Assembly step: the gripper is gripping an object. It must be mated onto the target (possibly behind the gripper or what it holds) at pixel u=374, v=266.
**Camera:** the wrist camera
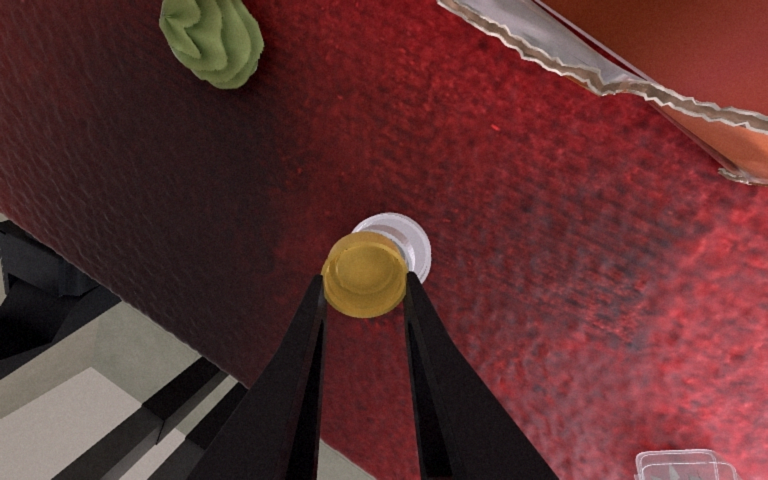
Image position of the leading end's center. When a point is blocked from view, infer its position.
[364, 264]
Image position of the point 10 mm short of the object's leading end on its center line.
[365, 277]
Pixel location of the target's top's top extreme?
[373, 229]
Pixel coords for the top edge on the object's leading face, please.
[364, 230]
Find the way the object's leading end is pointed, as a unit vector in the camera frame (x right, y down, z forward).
[-0.07, -0.39, 0.92]
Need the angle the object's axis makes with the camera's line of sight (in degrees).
28
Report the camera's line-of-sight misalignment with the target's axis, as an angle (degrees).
28
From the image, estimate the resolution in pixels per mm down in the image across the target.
2.1
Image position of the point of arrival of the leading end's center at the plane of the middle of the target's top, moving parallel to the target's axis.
[374, 253]
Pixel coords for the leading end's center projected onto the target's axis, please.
[364, 279]
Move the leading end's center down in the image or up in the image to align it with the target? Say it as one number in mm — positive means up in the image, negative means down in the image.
-6
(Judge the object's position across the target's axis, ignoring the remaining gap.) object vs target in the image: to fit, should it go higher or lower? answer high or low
low
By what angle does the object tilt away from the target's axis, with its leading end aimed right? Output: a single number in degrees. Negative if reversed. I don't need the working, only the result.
-18
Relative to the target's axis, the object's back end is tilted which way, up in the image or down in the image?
down
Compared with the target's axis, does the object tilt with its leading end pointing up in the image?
yes
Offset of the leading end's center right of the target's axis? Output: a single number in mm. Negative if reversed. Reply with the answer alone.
0
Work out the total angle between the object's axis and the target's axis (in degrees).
19
